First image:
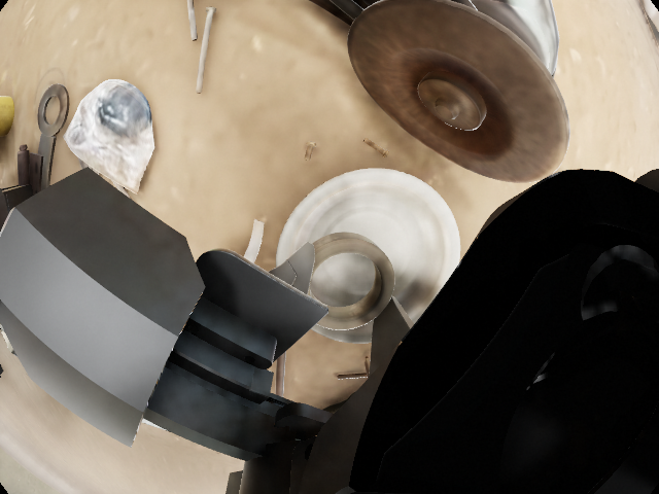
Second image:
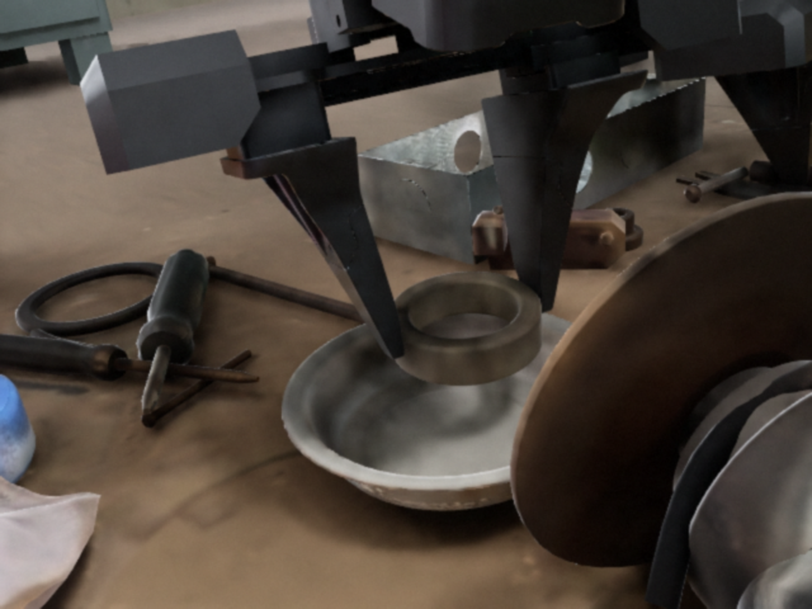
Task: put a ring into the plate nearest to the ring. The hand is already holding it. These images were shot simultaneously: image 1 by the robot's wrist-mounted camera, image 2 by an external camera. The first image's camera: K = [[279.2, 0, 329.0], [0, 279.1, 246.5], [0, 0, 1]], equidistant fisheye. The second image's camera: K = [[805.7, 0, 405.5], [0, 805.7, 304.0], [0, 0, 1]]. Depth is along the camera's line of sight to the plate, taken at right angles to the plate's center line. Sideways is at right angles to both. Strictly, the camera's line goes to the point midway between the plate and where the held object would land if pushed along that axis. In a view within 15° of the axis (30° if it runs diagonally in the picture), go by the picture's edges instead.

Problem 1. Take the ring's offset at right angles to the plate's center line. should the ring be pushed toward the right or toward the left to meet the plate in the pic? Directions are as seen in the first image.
toward the right

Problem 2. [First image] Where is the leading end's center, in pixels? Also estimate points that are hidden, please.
[341, 277]

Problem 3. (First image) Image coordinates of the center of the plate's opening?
[374, 268]

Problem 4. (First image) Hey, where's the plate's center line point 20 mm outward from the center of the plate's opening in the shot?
[384, 285]

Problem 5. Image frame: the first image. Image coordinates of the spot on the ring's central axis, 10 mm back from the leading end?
[345, 285]

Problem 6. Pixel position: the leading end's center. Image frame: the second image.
[466, 342]

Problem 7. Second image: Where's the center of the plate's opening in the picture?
[448, 378]

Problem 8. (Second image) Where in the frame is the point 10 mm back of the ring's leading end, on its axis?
[464, 316]

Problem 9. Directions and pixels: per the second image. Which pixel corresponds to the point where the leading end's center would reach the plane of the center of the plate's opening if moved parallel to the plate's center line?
[467, 349]

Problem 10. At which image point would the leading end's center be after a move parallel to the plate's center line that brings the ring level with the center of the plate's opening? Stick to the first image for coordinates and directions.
[341, 274]

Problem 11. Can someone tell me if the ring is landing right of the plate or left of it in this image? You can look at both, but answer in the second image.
It's landing right of it.

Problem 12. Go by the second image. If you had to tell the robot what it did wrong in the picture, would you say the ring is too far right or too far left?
I'd say it's too far right.

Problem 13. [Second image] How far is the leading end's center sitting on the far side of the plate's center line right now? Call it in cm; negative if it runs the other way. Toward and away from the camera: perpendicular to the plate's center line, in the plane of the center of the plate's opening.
1.7

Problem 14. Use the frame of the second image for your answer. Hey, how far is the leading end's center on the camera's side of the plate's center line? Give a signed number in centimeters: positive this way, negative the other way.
-1.7
